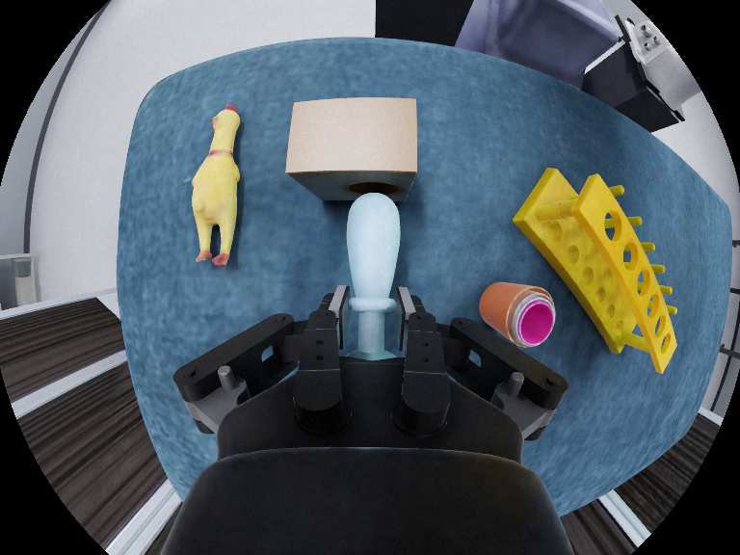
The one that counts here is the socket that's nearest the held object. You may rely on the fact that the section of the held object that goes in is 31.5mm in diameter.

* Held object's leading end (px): (374, 194)
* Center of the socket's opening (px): (373, 188)
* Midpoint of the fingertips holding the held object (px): (372, 305)
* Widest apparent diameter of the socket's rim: 52 px
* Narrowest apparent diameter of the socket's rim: 12 px
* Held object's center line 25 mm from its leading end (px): (373, 233)
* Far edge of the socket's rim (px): (373, 194)
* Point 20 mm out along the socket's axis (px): (372, 218)
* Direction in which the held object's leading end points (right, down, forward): [0.02, -0.99, 0.11]
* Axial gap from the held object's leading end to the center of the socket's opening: 7 mm
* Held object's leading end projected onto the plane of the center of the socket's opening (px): (374, 184)
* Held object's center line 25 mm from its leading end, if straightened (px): (372, 235)

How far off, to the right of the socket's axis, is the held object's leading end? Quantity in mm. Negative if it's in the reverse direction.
0

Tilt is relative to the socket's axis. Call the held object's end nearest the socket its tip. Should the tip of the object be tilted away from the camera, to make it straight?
No

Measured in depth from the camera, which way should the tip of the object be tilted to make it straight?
Toward the camera

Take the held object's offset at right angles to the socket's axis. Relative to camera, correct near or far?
Far

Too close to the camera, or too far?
Too close.
